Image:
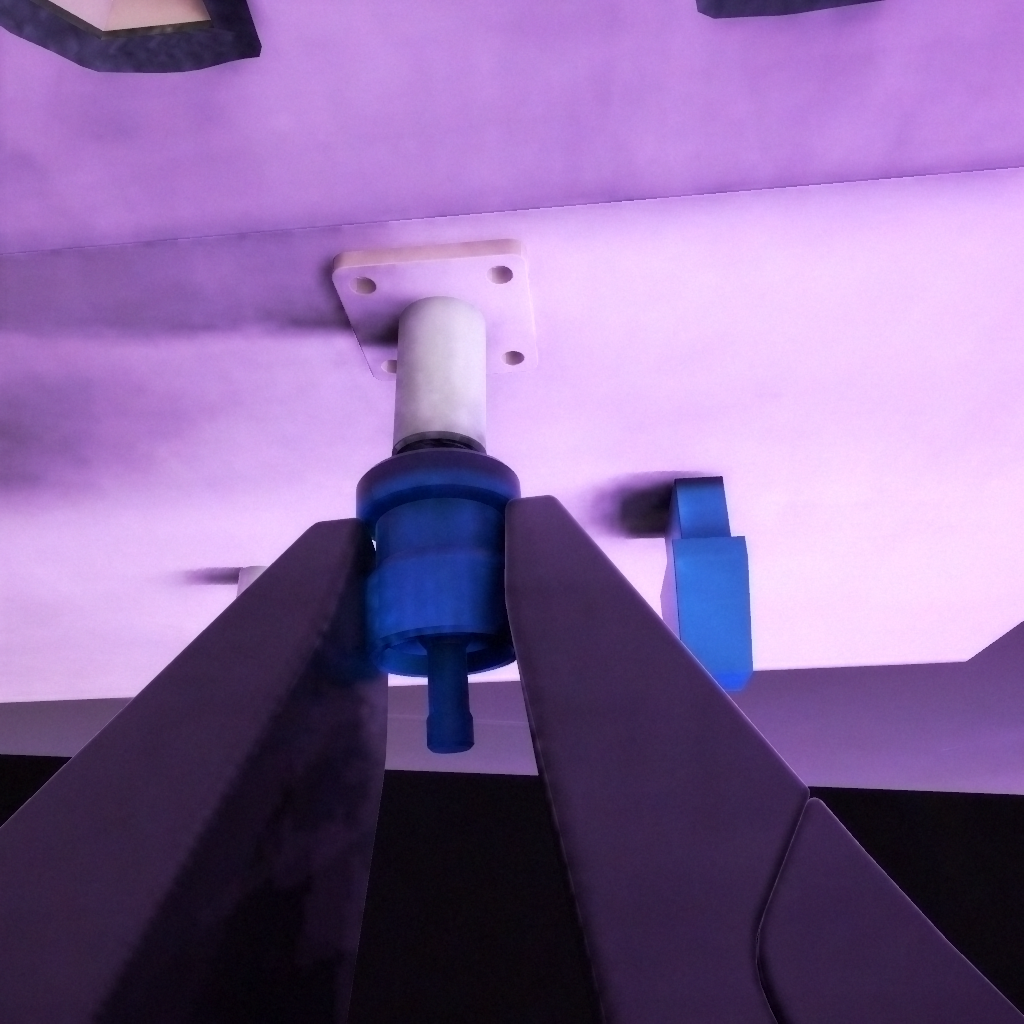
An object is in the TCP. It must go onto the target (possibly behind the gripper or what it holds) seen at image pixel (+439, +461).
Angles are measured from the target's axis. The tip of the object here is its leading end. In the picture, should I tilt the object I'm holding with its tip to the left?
No
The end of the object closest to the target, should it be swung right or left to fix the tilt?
It should be swung right.
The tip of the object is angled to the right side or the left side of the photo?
It is angled to the left side.
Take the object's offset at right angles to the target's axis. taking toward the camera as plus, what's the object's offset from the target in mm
+1.8 mm
